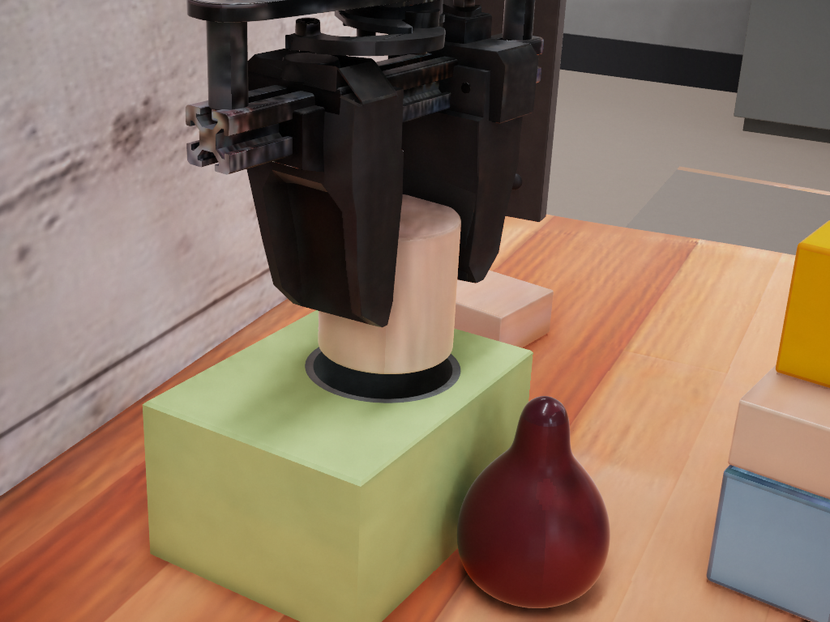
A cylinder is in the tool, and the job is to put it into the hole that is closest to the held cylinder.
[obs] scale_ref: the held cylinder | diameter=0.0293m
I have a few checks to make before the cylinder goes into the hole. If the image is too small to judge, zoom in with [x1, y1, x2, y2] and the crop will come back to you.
[270, 190, 570, 490]
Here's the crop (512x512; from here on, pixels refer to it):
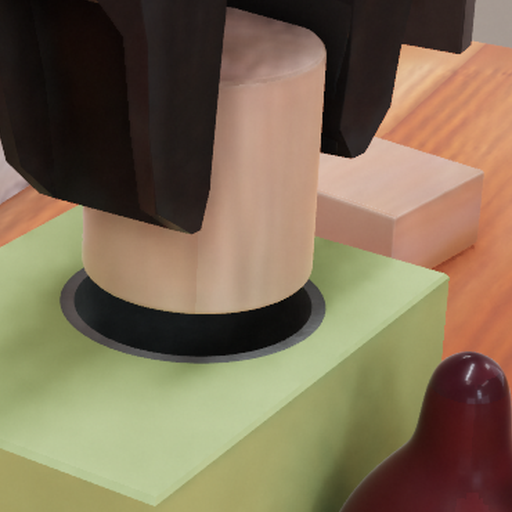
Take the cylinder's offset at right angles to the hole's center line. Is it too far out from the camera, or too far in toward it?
Too far in toward the camera, 2.8 mm.
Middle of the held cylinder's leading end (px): [197, 264]
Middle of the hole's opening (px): [193, 300]
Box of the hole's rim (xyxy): [74, 250, 311, 356]
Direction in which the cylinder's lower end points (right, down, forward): [-0.05, 0.92, 0.40]
